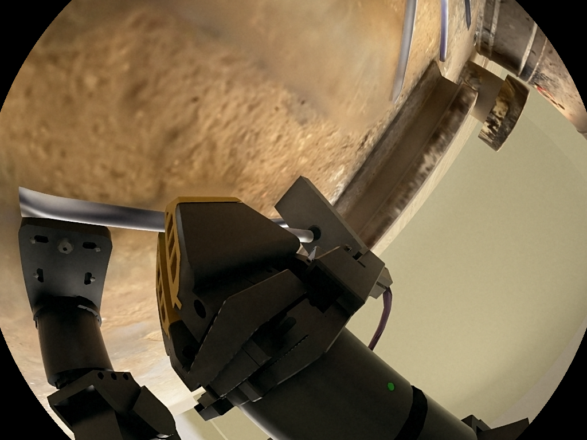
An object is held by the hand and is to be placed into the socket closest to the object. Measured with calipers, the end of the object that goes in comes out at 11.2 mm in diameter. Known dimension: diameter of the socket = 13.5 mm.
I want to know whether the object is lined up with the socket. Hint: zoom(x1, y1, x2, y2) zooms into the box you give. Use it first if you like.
zoom(260, 180, 360, 280)
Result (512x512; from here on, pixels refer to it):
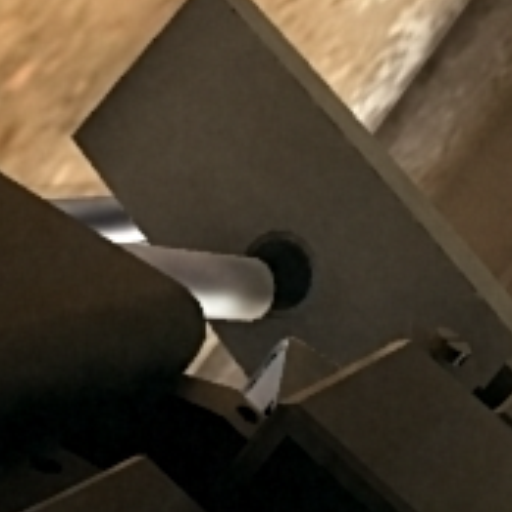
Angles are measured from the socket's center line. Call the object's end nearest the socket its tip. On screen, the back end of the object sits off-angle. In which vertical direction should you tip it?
Down
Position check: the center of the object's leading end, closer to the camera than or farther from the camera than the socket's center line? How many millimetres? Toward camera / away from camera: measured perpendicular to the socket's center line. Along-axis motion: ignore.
1 mm farther
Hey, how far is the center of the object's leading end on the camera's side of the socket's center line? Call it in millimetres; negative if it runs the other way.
-1
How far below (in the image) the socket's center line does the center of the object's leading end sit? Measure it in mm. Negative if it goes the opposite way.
2
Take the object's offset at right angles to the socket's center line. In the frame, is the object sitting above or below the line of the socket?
Below
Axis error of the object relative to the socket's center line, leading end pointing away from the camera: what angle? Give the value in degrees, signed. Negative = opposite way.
-9
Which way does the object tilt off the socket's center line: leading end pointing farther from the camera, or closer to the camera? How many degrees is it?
9° closer
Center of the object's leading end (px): (249, 289)
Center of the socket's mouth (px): (279, 274)
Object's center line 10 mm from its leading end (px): (212, 285)
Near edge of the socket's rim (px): (312, 272)
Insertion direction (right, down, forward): [0.55, 0.03, 0.83]
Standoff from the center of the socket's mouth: 10 mm
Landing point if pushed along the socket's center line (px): (276, 287)
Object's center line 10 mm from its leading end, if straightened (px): (220, 290)
